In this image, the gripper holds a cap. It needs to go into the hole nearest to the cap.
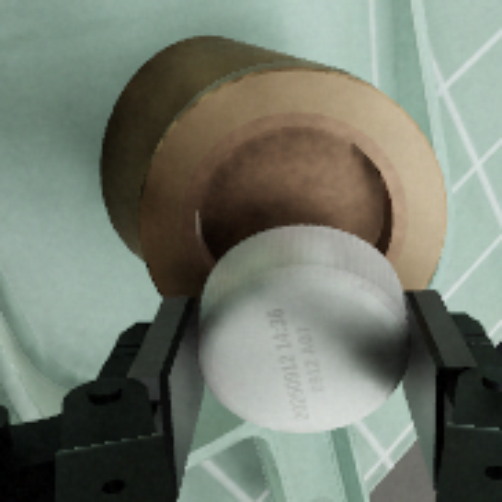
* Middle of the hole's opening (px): (296, 224)
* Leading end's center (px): (303, 308)
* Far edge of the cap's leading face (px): (322, 380)
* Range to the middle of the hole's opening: 16.5 cm
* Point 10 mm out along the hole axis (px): (299, 239)
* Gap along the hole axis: 12.1 mm
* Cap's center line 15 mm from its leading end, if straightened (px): (309, 340)
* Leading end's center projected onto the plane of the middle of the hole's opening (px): (298, 286)
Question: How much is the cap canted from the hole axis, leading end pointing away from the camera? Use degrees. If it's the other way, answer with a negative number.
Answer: -14
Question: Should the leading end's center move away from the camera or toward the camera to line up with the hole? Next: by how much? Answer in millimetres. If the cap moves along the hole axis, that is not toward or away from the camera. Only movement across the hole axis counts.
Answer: Toward, 14.1 mm
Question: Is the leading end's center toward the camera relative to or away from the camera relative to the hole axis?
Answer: Away
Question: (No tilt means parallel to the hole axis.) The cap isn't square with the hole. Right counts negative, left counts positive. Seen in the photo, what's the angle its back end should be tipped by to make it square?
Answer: -7°
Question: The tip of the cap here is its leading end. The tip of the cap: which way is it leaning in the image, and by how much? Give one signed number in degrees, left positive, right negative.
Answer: -7°
